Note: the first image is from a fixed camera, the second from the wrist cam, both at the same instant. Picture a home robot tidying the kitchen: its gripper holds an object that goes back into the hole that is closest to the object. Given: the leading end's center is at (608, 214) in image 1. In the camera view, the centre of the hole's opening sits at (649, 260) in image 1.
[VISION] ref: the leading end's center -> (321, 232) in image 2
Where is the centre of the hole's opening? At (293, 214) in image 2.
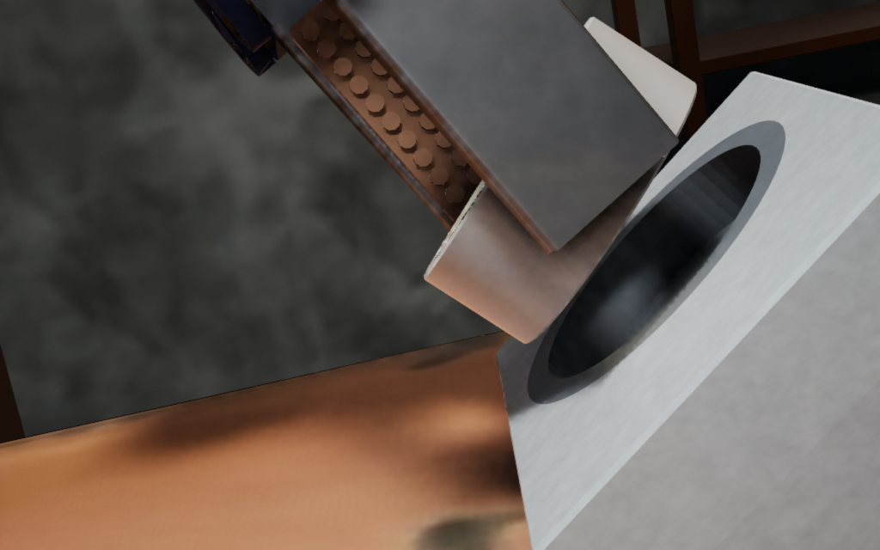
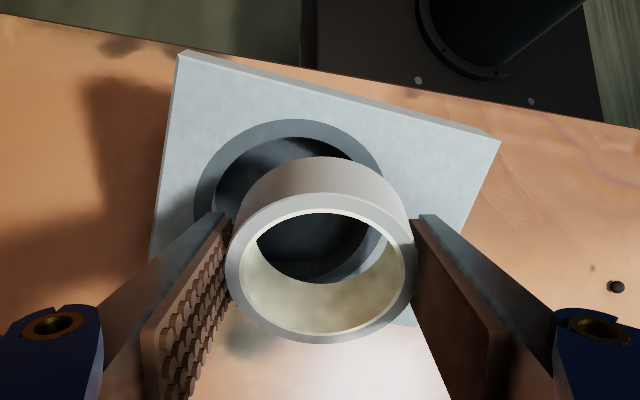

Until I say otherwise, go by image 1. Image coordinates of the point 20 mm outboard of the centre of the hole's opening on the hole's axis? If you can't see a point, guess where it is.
(553, 176)

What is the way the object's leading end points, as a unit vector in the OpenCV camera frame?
[0.84, 0.54, 0.03]

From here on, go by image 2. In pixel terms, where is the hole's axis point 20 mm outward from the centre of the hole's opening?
(299, 250)

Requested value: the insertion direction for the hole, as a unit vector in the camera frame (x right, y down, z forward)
[-0.13, -0.40, 0.91]

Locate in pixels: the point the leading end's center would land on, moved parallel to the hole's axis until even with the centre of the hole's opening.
(316, 215)

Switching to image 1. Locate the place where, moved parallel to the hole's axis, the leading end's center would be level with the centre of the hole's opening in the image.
(663, 262)

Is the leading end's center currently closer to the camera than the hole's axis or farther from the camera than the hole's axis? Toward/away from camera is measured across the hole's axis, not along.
Closer

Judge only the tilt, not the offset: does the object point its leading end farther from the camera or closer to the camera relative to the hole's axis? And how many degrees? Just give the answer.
Closer, 5.7 deg

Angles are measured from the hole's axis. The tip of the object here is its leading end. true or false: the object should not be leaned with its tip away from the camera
false

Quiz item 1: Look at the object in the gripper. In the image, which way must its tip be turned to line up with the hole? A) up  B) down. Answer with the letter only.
B

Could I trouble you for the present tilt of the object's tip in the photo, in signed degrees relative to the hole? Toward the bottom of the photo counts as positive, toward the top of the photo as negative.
-8.3°

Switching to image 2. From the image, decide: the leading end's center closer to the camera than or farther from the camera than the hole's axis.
Farther

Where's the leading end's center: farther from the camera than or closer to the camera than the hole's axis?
Farther

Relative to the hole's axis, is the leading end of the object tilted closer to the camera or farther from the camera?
Closer

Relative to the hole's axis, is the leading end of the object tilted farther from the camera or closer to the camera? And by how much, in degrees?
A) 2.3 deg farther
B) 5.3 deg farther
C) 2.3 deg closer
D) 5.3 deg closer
D
